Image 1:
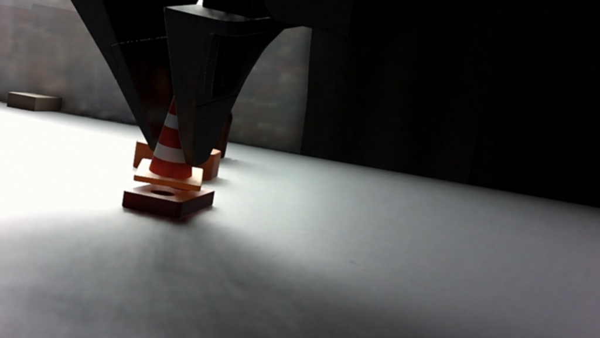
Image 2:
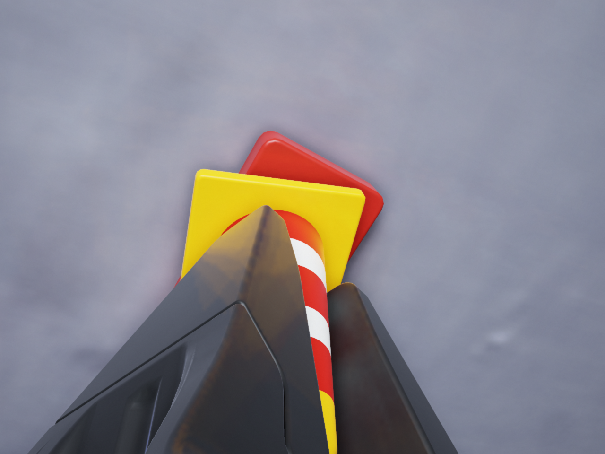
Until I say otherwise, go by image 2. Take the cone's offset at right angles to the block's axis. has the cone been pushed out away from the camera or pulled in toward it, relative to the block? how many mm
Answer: pulled in toward the camera, 5.6 mm
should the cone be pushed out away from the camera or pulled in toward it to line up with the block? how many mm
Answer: pushed out away from the camera, 5.6 mm
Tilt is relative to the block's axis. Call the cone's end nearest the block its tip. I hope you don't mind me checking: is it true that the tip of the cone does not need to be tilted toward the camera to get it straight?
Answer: Yes
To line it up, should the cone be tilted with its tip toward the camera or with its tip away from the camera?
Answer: Tilt it 7° with its tip away from the camera.
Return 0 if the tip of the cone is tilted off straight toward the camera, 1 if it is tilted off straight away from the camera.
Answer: 0
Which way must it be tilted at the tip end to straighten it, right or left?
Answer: left
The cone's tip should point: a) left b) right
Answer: a
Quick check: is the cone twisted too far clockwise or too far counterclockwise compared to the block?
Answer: counterclockwise
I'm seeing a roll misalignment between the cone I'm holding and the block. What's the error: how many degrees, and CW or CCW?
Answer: 19° CCW
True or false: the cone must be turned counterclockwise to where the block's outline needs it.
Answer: False
